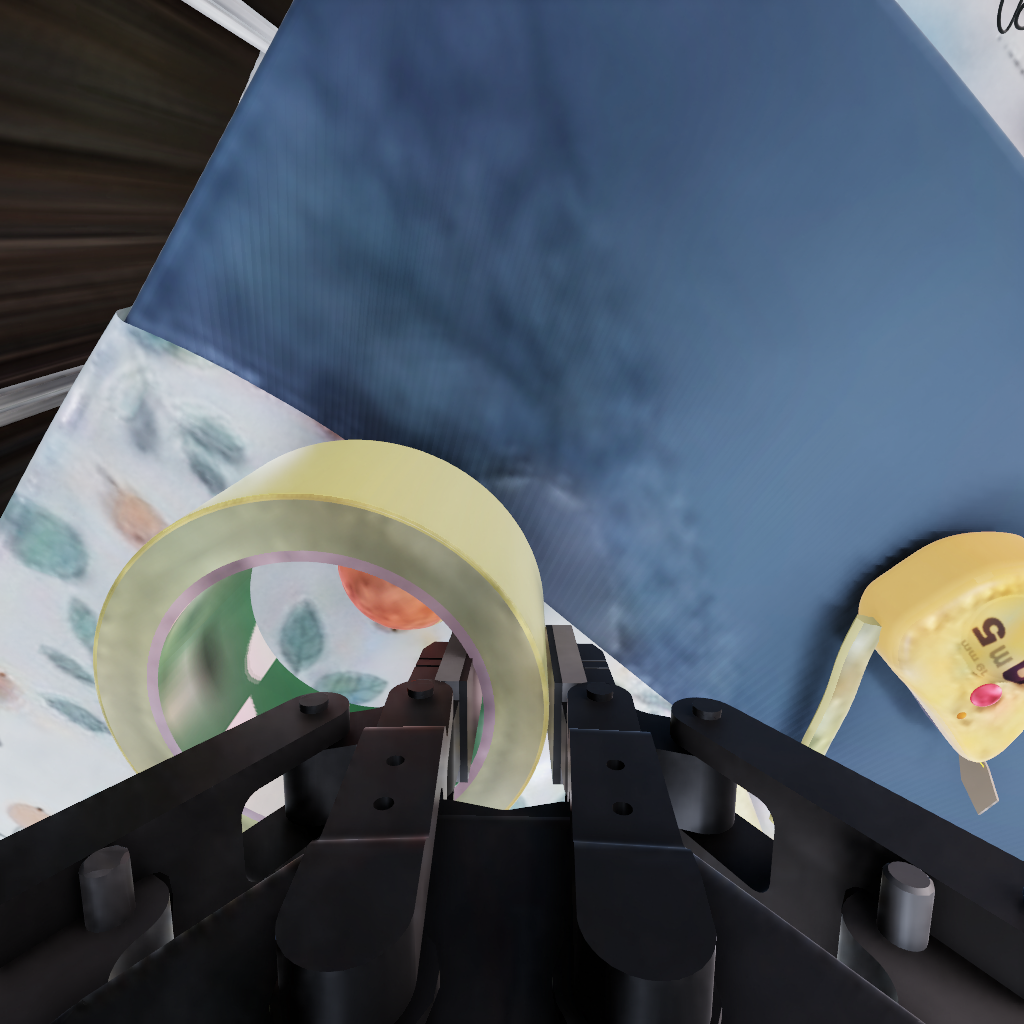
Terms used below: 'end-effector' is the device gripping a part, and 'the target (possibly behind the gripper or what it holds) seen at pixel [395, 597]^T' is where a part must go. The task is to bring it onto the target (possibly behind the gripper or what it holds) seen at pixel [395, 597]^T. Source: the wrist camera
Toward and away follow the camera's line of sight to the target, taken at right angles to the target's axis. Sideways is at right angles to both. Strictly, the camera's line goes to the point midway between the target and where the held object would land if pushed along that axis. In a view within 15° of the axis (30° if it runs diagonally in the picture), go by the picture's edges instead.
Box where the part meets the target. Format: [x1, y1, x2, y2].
[140, 350, 660, 870]
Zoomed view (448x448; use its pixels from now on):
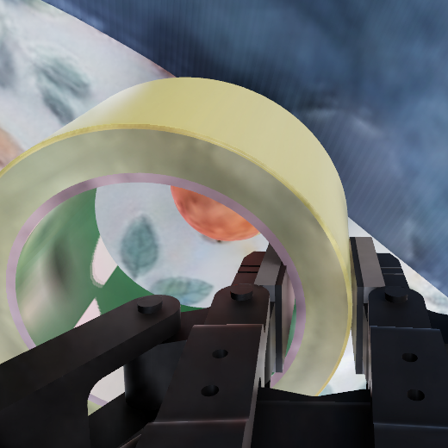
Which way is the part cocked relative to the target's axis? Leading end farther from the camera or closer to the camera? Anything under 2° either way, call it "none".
Farther
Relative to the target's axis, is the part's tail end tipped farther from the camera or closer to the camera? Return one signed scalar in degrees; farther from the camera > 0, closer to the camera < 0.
-5
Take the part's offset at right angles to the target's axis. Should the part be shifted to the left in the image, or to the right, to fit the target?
It should be shifted to the right.
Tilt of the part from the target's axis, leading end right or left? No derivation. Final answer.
Right
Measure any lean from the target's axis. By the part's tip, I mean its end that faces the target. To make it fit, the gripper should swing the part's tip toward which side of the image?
Left
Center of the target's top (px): (220, 212)
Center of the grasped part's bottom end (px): (200, 221)
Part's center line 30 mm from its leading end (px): (175, 271)
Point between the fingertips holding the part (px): (321, 276)
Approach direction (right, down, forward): [0.03, -0.43, 0.90]
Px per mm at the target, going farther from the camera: 2.3
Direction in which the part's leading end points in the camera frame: [0.02, -0.34, 0.94]
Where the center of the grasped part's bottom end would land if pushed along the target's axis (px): (204, 211)
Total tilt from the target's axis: 5°
